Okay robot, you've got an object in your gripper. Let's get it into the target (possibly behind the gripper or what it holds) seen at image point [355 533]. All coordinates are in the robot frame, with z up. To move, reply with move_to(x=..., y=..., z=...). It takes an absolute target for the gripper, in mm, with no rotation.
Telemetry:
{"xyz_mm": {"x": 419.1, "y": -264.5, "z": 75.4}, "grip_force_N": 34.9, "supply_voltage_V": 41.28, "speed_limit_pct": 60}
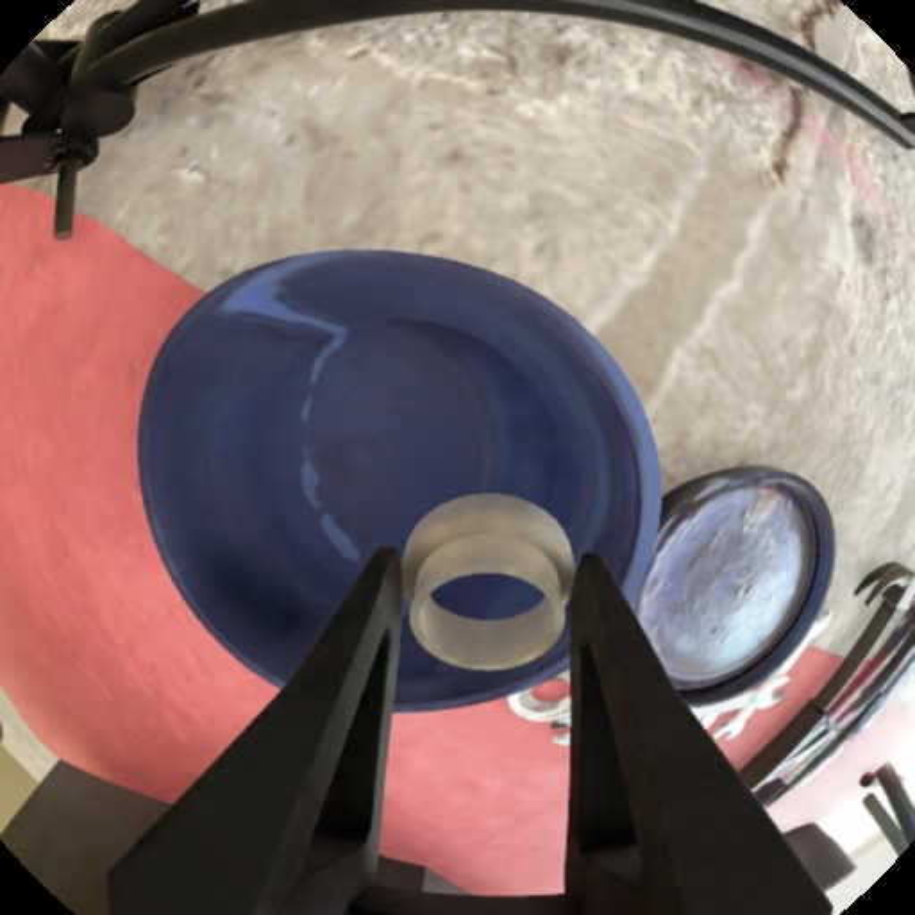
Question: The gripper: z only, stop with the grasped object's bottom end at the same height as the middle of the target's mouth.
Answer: move_to(x=419.1, y=-264.5, z=70.4)
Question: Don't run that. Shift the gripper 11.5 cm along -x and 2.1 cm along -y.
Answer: move_to(x=304.1, y=-285.5, z=75.4)
